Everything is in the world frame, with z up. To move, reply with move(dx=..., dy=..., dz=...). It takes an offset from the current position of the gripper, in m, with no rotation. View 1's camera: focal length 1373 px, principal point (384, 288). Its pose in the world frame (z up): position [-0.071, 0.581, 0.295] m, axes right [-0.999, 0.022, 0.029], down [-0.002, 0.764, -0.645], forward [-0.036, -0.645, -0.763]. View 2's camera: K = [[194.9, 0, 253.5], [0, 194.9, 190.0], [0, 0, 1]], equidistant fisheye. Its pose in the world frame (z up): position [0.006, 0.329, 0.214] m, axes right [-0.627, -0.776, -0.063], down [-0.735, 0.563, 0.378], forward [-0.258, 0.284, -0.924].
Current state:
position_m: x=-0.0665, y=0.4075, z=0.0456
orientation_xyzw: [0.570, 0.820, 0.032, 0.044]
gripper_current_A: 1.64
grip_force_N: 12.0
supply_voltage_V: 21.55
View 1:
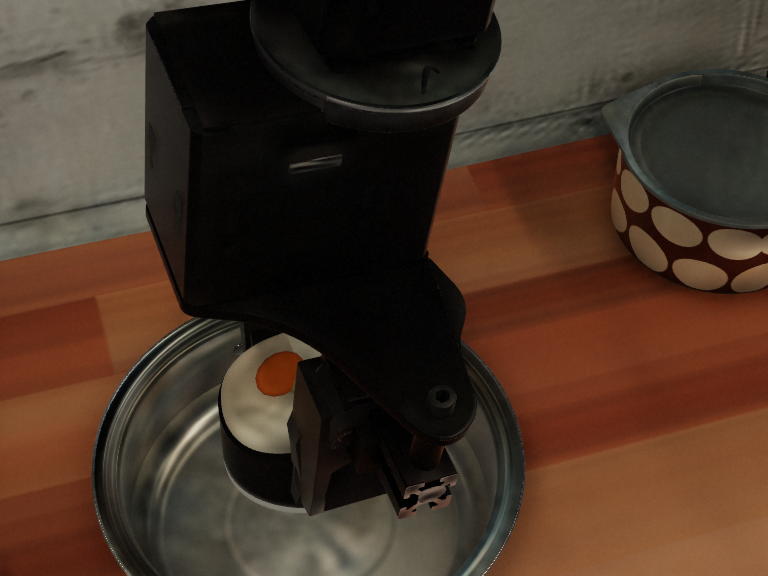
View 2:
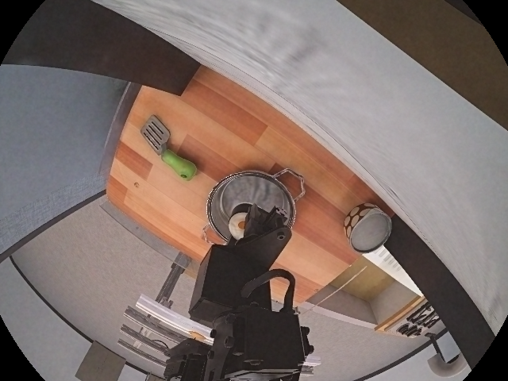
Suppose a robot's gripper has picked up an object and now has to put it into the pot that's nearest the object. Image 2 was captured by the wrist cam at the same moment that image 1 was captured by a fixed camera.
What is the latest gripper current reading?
1.64 A

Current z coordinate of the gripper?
0.0456
